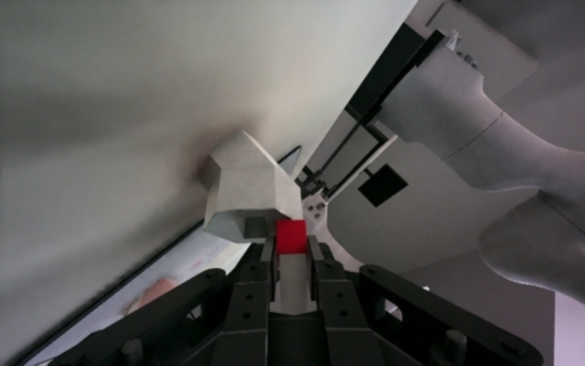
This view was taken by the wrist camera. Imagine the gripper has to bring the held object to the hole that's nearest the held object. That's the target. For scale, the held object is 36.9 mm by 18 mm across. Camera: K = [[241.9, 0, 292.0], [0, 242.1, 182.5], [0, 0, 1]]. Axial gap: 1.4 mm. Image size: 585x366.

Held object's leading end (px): [290, 230]
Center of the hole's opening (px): [253, 228]
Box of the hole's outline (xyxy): [232, 216, 270, 239]
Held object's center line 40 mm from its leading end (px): [292, 295]
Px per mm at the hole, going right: 1.5
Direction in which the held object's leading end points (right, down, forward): [-0.04, -0.85, 0.53]
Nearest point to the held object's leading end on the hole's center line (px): [253, 230]
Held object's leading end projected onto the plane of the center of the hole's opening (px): [290, 228]
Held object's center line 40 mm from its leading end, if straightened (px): [293, 295]
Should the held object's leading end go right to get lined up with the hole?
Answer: No
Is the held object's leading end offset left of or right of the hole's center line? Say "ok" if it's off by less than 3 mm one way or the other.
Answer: Right
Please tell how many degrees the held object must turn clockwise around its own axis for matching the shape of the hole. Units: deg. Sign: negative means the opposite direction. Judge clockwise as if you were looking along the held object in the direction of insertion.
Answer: -2
